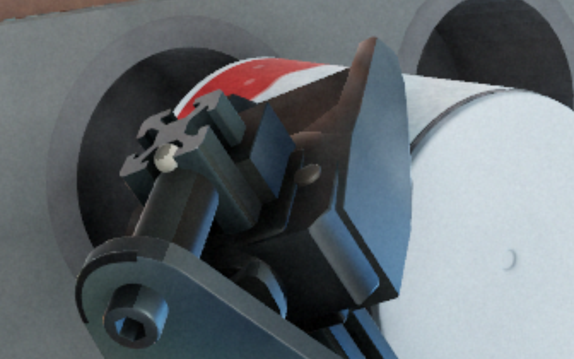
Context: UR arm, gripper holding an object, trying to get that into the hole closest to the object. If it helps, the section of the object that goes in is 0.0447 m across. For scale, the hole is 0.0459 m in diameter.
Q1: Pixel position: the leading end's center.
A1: (255, 184)
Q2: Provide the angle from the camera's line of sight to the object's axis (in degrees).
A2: 36
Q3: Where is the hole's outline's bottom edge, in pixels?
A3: (180, 304)
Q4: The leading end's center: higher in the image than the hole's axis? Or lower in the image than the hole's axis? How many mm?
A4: 0.5 mm lower
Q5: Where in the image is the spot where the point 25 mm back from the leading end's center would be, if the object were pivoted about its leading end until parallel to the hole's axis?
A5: (345, 194)
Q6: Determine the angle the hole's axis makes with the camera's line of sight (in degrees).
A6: 31
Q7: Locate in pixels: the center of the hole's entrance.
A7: (193, 175)
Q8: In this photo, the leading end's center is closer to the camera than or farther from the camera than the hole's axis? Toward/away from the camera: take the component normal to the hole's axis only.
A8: farther
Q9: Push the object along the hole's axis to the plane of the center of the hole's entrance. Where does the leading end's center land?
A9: (214, 180)
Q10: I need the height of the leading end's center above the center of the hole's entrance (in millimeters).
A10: 13.5
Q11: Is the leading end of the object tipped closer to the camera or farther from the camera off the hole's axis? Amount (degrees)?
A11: 1° closer
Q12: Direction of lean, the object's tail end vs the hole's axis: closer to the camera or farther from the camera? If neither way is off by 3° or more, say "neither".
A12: neither
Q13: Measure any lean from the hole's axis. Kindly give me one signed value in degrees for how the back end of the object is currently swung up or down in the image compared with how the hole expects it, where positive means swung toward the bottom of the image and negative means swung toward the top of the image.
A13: +6°
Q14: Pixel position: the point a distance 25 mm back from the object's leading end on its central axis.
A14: (345, 211)
